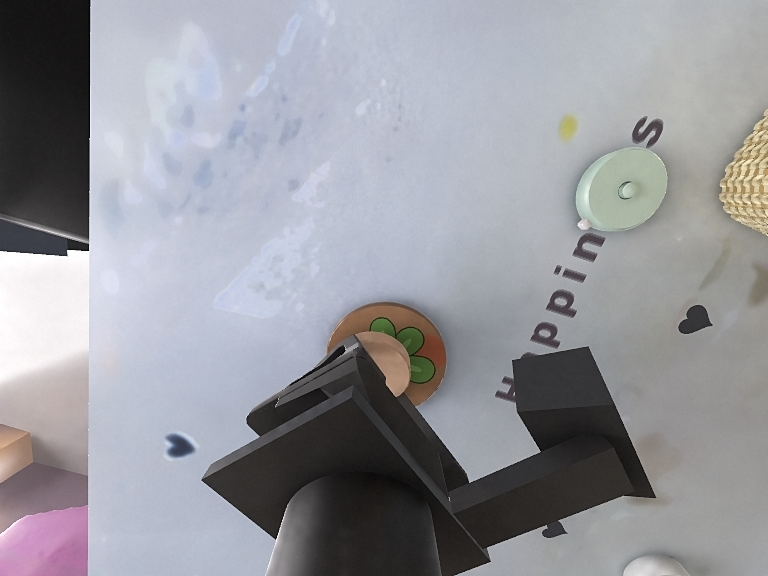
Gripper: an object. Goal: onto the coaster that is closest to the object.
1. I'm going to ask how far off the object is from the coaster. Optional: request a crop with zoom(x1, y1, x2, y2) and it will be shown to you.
zoom(260, 230, 510, 480)
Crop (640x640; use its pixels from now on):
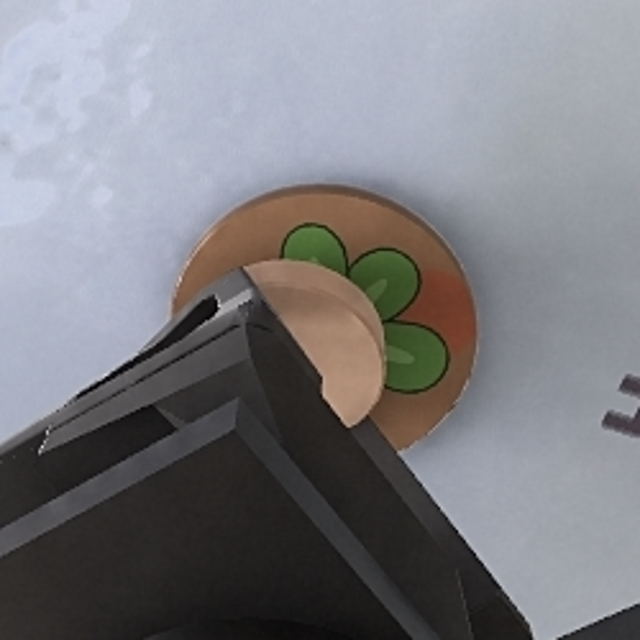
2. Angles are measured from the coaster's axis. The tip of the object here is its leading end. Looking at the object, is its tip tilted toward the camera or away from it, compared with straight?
toward
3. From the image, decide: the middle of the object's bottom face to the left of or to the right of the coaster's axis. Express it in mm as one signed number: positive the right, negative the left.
-9.7
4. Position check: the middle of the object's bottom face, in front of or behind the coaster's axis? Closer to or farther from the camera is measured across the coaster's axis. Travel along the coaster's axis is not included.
In front
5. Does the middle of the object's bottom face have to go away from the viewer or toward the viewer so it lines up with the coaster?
Away
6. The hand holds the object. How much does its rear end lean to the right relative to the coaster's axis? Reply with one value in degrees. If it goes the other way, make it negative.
0
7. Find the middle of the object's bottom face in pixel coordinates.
[290, 339]
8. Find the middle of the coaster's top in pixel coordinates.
[321, 338]
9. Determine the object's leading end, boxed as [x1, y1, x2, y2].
[197, 257, 383, 413]
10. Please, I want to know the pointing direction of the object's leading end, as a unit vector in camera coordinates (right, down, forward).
[0.07, -0.35, 0.93]
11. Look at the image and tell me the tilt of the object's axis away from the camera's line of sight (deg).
38
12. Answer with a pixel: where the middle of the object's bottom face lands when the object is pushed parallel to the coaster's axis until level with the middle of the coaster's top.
[291, 329]
